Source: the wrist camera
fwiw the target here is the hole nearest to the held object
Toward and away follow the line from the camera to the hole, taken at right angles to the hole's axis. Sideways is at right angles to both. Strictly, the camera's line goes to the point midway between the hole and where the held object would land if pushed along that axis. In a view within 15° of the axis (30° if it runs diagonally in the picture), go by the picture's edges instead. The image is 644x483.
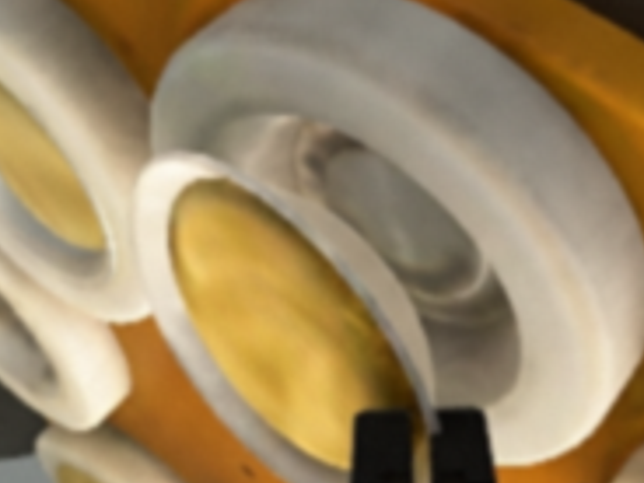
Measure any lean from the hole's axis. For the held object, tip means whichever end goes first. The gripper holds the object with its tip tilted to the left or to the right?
The tip is tilted to the right.
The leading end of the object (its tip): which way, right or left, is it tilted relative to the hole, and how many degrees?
Right, 8°
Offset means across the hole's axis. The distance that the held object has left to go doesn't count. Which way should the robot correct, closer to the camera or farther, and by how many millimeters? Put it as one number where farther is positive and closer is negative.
+6.6 mm
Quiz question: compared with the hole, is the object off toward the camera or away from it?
Toward it
